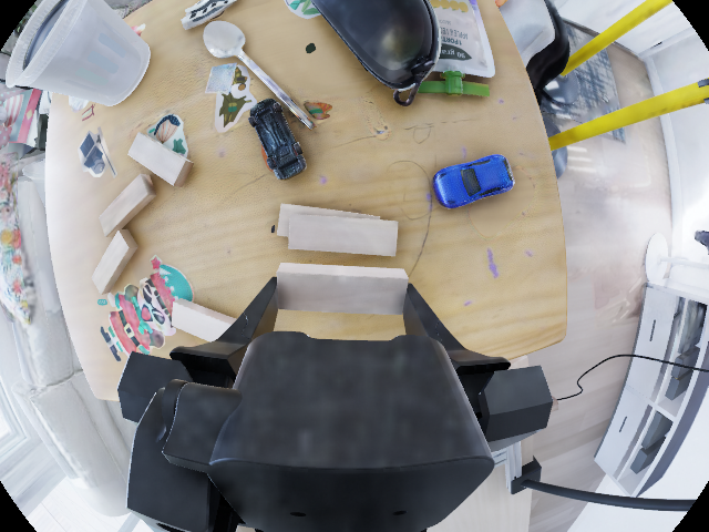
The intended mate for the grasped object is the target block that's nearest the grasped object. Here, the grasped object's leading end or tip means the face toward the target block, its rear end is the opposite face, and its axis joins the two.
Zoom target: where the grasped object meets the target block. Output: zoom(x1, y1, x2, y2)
zoom(240, 160, 450, 370)
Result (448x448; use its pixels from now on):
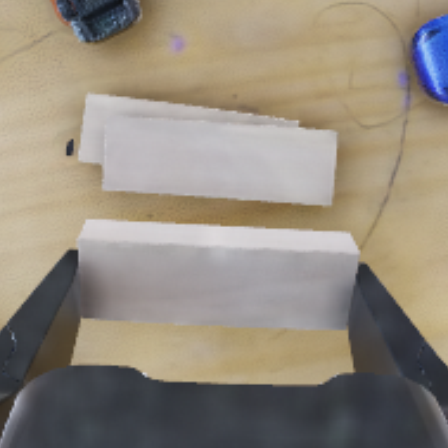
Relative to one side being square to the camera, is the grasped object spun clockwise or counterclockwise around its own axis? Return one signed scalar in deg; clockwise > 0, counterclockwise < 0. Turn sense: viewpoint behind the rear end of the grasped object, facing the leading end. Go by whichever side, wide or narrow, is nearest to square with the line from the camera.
+4.8
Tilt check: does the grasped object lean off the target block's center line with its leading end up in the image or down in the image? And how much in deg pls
Up, 15.0°
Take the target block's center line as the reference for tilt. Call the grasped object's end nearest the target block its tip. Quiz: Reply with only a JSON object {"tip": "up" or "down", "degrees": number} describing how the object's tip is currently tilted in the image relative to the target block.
{"tip": "up", "degrees": 15.0}
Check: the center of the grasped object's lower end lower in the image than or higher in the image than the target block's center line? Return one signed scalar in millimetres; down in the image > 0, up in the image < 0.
+29.6
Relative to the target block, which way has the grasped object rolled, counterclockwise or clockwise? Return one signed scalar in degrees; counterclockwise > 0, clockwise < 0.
+0.1
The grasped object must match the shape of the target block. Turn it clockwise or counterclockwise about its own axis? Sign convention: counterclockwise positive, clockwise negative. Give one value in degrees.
-0.1
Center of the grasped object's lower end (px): x=216, y=264
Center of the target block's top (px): x=218, y=160
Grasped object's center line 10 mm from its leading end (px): x=217, y=280
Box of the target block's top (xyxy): [101, 114, 339, 207]
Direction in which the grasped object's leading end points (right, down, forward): [-0.05, -0.39, 0.92]
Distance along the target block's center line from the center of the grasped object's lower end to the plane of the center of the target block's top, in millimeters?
Hard to tell from nearly end-on: about 9 to 29 mm. A side view would help.
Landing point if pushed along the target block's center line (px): x=220, y=250
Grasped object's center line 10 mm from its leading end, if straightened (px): x=214, y=271
